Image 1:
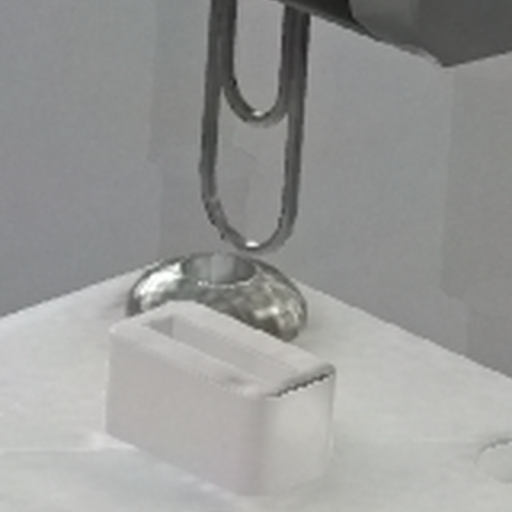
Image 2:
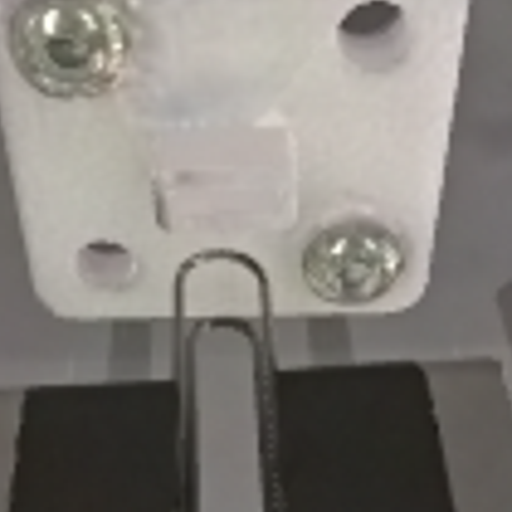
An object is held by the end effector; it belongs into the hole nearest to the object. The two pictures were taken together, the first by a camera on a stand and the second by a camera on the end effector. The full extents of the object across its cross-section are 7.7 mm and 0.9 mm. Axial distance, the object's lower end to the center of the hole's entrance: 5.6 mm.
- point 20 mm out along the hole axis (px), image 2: [229, 374]
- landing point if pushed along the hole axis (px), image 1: [238, 347]
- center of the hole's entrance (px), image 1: [222, 347]
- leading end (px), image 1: [244, 255]
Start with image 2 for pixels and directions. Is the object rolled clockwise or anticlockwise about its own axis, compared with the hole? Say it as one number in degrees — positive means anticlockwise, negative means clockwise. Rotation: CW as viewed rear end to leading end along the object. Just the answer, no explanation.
-4
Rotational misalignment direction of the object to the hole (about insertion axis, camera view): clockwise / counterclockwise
clockwise
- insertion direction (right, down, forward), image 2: [-0.02, -0.65, 0.76]
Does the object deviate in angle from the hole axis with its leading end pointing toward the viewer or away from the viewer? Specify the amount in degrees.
1° toward
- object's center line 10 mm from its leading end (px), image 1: [255, 85]
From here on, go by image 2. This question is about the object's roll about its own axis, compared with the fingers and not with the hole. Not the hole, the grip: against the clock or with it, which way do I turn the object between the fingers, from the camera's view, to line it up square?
against
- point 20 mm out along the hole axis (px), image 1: [243, 12]
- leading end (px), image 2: [220, 250]
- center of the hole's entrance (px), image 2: [225, 201]
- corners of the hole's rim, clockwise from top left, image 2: [169, 192], [282, 190], [282, 210], [170, 213]
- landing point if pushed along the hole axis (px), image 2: [220, 208]
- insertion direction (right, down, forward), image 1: [-0.08, 0.91, 0.41]
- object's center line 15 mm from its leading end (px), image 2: [225, 390]
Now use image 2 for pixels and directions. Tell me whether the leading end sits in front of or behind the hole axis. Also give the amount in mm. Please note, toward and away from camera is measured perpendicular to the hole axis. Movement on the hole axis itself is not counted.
0.8 mm behind
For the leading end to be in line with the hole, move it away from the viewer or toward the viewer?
toward
